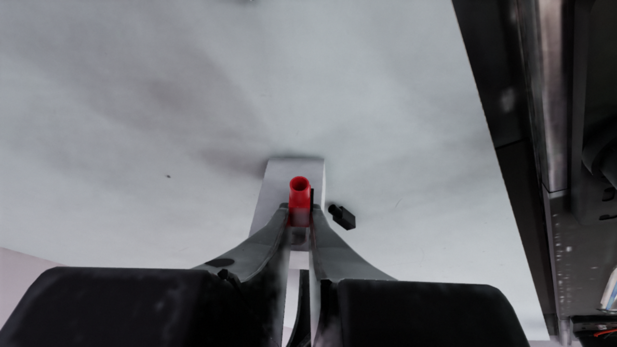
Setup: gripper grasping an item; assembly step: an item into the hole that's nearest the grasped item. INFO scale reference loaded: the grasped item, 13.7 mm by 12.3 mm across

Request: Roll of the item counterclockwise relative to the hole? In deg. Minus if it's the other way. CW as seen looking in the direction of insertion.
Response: 3

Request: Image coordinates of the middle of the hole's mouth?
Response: [294, 231]

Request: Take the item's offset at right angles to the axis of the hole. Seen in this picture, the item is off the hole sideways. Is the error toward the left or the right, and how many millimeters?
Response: Toward the right, 6 mm

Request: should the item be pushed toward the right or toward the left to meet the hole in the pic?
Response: toward the left

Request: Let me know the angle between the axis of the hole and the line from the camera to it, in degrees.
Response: 28°

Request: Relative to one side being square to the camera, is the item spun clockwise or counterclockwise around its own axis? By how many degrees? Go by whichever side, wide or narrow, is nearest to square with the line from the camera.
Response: Clockwise, 5°

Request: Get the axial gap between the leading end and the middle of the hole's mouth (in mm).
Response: 15 mm

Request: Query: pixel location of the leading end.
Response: [302, 216]

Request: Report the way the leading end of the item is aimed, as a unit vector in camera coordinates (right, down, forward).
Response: [-0.01, 0.58, 0.81]

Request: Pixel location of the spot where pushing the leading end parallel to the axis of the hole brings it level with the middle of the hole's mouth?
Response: [304, 228]

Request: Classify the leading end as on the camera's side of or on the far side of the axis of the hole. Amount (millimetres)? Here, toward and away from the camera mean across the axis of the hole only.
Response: 0 mm

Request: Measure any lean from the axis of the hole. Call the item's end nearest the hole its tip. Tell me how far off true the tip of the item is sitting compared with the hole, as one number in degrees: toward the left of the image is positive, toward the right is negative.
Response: 4°

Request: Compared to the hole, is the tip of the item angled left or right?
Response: Left.

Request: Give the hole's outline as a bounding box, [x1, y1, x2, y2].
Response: [281, 220, 307, 243]

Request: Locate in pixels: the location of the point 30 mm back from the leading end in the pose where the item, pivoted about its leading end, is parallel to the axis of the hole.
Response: [295, 184]

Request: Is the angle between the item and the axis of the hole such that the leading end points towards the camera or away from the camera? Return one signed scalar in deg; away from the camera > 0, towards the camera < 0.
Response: 5

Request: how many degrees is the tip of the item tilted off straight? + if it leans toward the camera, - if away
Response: -5°

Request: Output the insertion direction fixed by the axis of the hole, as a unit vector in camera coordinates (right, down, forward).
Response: [0.09, 0.64, 0.77]

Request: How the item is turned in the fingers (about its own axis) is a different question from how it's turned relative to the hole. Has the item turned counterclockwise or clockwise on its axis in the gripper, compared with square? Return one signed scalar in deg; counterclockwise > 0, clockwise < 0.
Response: -1
